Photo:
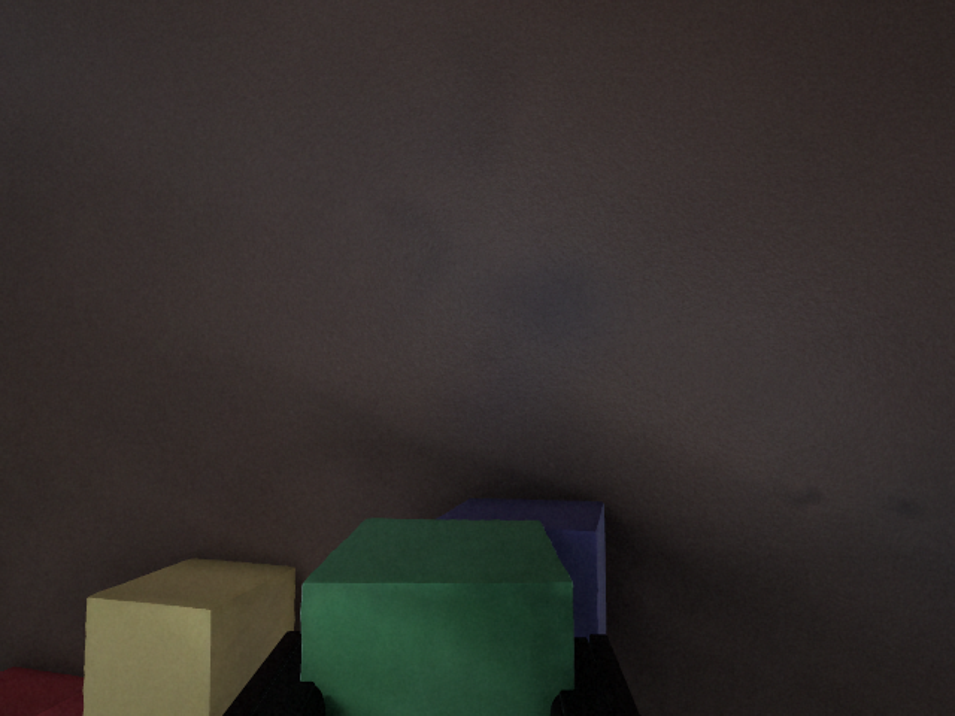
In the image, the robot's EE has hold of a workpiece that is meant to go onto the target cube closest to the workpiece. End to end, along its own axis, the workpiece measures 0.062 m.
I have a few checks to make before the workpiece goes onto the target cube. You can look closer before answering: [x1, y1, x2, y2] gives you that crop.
[240, 206, 750, 716]
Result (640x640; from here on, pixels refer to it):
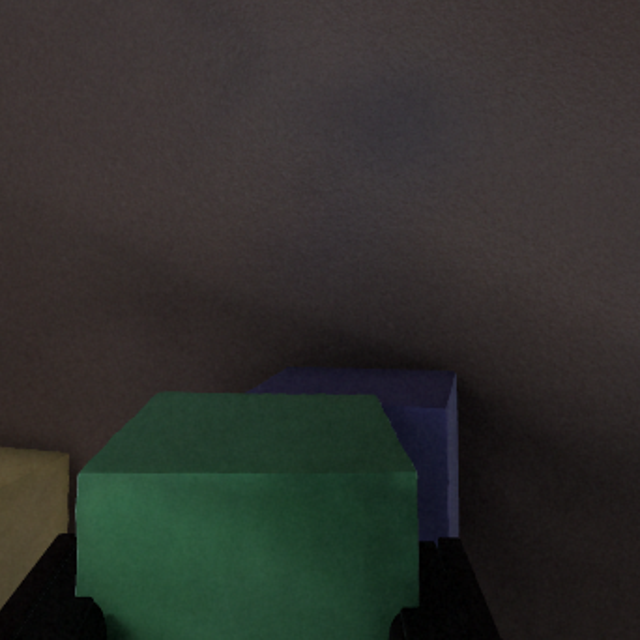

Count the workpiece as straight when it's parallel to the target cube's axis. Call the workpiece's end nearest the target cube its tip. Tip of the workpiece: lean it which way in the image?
Right

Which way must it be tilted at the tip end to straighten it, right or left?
right

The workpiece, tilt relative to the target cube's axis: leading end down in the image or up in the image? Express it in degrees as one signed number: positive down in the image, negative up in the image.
-2

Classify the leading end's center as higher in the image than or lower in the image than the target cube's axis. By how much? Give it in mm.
higher, 5.5 mm

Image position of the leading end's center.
(266, 507)

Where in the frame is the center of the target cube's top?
(337, 516)

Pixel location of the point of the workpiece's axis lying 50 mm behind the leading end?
(252, 612)

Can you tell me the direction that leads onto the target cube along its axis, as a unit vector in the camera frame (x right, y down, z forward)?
[0.24, 0.07, 0.97]

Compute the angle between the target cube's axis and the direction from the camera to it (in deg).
22 degrees

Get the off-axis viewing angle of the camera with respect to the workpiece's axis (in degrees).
21 degrees

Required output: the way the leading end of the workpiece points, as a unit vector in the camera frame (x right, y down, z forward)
[0.01, 0.04, 1.00]

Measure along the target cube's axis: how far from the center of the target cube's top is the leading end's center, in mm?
13.5 mm

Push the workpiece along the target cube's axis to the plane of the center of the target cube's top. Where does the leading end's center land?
(280, 490)
